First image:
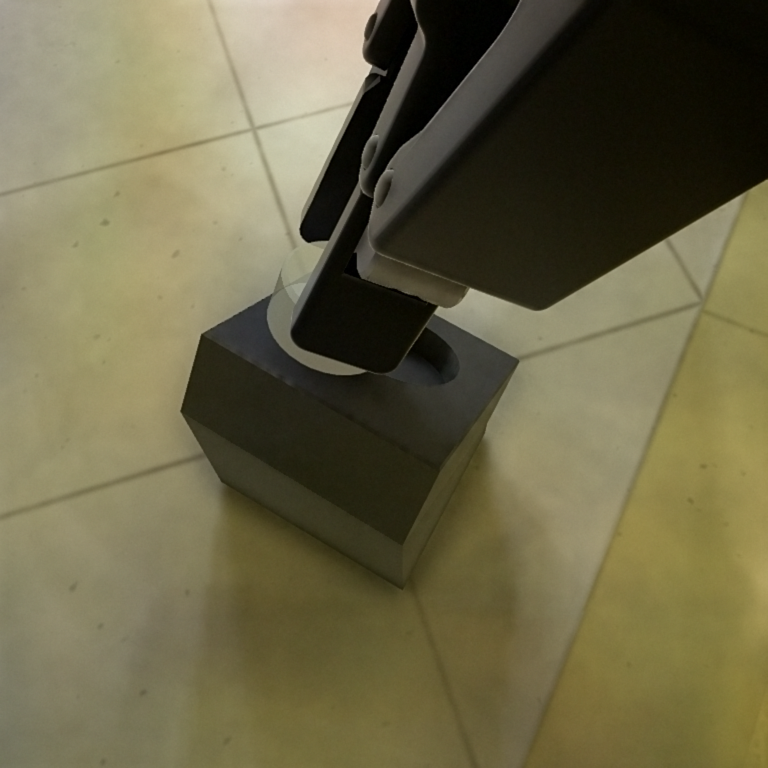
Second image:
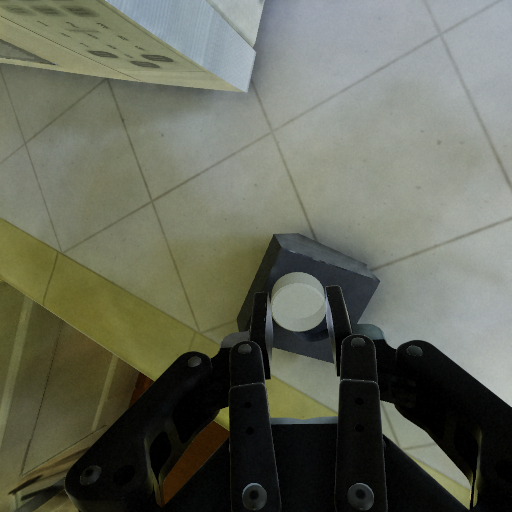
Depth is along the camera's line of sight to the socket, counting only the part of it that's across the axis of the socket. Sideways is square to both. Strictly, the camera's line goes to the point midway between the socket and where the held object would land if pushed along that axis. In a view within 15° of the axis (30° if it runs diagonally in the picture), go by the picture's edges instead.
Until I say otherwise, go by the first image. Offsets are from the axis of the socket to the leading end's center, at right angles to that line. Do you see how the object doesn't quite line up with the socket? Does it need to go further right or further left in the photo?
It needs to go further right.
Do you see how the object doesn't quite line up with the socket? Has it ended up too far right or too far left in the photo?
It's ended up too far left.
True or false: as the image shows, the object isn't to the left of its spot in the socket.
False
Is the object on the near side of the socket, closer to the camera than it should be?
Yes
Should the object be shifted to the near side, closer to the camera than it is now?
No
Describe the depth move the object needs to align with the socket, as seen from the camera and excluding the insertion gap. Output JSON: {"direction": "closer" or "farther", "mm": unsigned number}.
{"direction": "farther", "mm": 15.1}
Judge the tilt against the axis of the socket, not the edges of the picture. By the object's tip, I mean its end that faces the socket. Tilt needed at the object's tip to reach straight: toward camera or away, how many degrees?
Toward, 13.2°
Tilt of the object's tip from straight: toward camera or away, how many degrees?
Away, 13.2°
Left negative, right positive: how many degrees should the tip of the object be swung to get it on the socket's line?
2.8°
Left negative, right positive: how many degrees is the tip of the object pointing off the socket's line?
-2.8°
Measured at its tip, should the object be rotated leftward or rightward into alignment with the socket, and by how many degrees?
Rightward, 2.8°
